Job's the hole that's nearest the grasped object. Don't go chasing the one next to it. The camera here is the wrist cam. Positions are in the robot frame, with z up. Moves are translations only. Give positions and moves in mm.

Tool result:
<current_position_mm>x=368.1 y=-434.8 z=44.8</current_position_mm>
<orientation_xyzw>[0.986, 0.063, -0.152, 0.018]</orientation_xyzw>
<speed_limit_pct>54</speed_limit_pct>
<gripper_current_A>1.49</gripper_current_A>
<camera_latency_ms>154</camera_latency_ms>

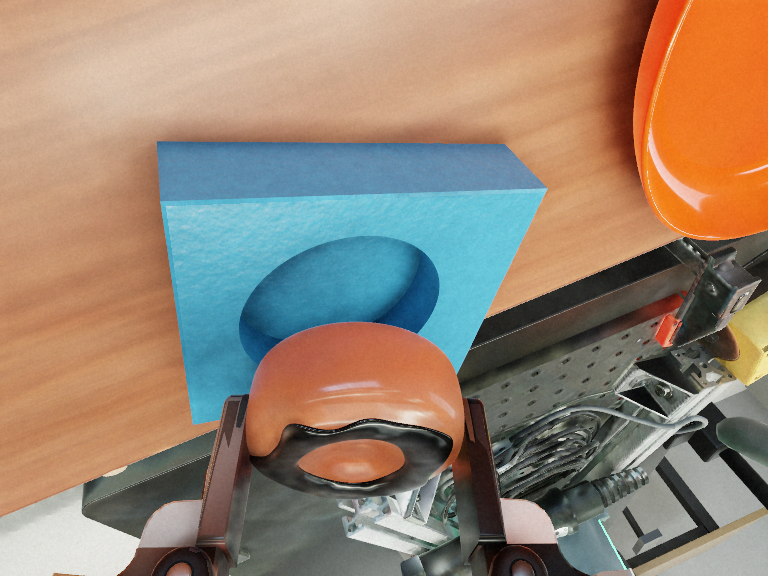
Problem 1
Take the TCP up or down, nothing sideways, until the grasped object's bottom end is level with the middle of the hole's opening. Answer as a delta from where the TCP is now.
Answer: x=0.0 y=0.0 z=-14.4
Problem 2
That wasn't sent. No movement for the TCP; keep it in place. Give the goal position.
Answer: x=368.1 y=-434.8 z=44.8
